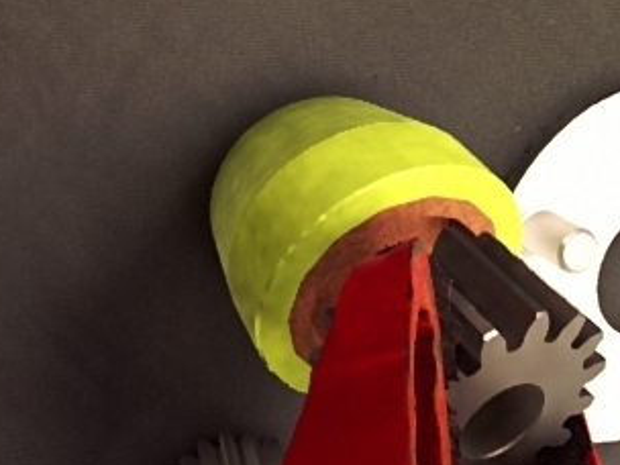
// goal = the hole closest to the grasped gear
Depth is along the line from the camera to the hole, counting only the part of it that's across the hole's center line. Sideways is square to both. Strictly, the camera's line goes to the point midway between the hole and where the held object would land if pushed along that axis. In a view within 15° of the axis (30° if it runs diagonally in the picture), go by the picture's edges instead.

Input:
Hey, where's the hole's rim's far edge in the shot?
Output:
(432, 337)

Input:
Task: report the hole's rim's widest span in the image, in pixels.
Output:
192

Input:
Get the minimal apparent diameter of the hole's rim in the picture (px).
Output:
118

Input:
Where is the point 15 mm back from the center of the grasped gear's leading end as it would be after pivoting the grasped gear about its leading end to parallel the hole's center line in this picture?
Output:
(466, 387)

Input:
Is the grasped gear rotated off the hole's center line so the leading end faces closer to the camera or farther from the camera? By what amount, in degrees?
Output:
5° farther

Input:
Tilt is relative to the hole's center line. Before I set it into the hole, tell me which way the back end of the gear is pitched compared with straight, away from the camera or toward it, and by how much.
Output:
Toward the camera by 5°

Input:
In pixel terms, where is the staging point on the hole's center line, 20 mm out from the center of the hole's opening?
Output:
(445, 354)

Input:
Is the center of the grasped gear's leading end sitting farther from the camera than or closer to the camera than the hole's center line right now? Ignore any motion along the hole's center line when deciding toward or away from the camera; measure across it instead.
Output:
closer

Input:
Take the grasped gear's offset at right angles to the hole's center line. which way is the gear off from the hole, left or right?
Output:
left

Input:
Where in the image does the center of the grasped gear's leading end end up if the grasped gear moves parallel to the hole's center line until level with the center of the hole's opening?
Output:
(351, 236)

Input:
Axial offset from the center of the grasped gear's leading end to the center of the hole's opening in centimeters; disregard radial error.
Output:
2.81 cm

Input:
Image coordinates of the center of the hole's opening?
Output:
(399, 294)

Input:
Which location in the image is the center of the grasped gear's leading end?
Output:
(421, 329)

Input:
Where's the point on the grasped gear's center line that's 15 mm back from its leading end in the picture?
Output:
(466, 382)

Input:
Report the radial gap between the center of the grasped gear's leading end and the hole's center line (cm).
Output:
2.46
